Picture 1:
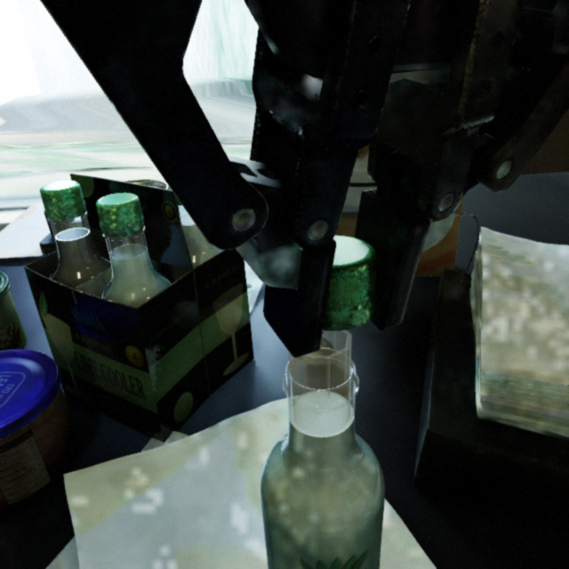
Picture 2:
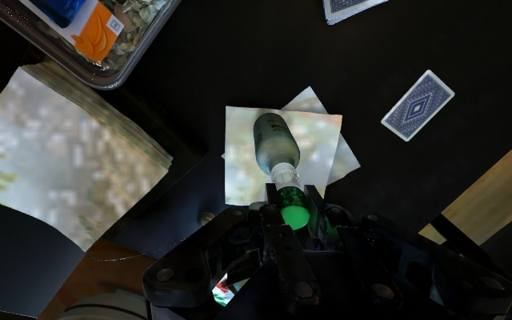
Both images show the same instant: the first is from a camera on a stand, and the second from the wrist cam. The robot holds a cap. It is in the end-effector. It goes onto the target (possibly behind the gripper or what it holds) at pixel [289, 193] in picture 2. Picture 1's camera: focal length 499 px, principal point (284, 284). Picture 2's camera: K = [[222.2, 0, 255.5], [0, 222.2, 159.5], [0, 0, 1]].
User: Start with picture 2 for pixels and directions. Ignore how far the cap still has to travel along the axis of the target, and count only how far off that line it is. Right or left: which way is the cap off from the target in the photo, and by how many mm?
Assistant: Left, 1.9 mm
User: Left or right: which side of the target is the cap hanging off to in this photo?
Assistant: left
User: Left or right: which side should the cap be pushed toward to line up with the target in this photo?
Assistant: right
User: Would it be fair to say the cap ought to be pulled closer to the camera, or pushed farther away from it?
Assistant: pushed
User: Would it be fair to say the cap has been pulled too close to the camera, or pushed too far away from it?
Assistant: pulled
